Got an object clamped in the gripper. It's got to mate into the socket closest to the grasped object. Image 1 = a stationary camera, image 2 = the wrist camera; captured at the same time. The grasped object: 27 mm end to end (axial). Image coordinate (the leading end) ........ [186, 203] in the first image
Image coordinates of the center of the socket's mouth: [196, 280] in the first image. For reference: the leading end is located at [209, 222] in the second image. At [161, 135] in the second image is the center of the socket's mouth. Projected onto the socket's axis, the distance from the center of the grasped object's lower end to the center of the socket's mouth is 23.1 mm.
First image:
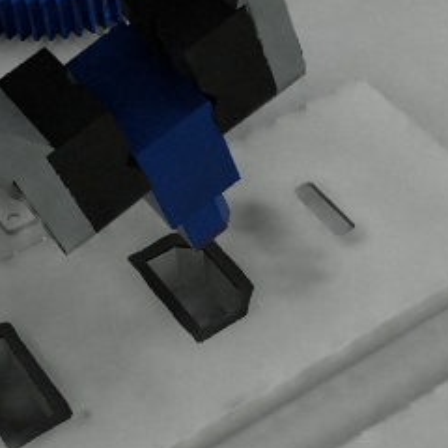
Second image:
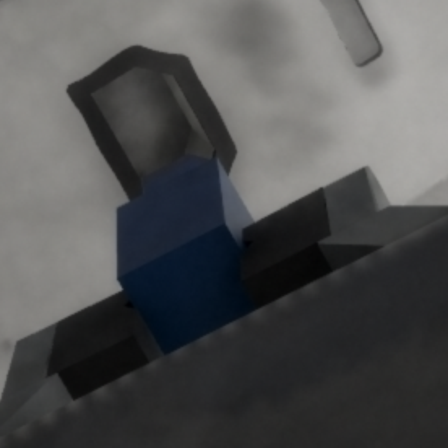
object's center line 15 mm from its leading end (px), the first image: [156, 142]
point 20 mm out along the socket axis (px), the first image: [188, 199]
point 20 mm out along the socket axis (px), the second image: [204, 180]
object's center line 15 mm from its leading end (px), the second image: [216, 282]
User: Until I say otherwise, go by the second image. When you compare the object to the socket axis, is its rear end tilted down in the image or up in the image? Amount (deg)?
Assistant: 6.2 degrees down
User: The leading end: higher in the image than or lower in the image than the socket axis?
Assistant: lower
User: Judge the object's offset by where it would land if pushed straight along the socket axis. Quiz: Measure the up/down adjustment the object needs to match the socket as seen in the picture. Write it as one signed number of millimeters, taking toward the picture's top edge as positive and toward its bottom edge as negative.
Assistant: +3.9 mm
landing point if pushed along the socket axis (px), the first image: [196, 298]
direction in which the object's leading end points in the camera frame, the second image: [-0.03, -0.32, 0.95]
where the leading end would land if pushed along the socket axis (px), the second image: [158, 166]
